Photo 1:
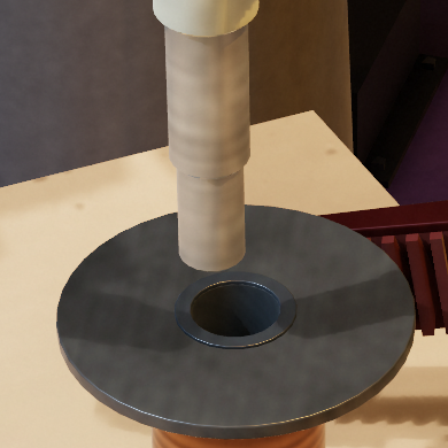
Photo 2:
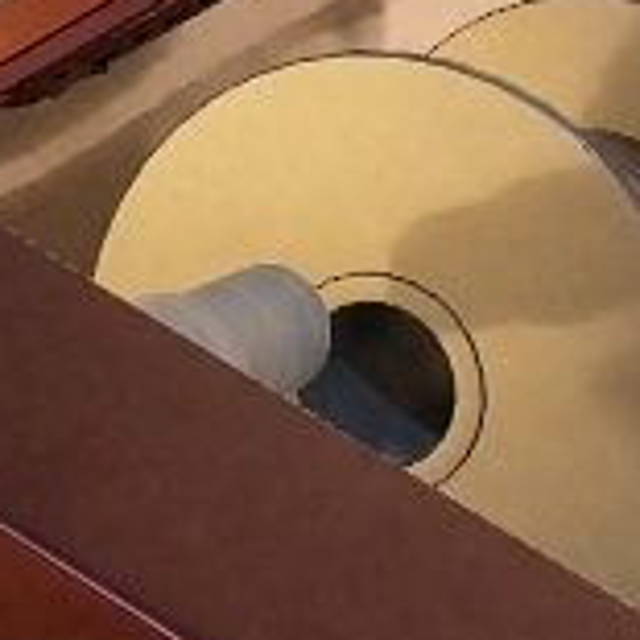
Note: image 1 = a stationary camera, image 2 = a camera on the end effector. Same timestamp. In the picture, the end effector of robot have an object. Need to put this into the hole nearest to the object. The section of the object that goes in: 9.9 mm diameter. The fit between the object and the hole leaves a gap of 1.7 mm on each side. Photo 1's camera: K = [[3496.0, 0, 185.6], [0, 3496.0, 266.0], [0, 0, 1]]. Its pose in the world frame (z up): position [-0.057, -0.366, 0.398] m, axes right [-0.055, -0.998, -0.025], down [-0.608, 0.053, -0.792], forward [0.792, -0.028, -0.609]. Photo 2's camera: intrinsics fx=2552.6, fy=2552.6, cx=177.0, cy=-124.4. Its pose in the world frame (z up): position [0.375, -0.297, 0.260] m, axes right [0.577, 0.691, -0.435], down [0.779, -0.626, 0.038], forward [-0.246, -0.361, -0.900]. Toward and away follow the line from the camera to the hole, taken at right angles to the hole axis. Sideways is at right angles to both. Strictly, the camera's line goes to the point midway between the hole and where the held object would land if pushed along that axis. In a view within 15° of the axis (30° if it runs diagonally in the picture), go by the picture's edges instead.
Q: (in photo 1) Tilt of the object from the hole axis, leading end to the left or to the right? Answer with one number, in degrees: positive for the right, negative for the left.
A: 0
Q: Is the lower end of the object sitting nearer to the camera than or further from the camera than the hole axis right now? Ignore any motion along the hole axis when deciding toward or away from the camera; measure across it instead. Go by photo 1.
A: Nearer
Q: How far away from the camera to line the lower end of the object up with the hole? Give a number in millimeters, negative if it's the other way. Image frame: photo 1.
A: 8
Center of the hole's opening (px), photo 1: (235, 308)
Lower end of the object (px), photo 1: (212, 255)
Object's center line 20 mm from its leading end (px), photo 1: (209, 148)
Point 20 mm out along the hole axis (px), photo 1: (233, 204)
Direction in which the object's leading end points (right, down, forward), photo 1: [0.02, 0.78, 0.62]
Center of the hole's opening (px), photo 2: (375, 386)
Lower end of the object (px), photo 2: (276, 325)
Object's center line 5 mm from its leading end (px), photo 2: (249, 338)
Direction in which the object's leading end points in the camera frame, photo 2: [0.44, -0.03, 0.90]
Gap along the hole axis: 16 mm
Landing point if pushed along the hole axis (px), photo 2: (354, 287)
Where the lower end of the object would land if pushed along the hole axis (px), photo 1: (214, 339)
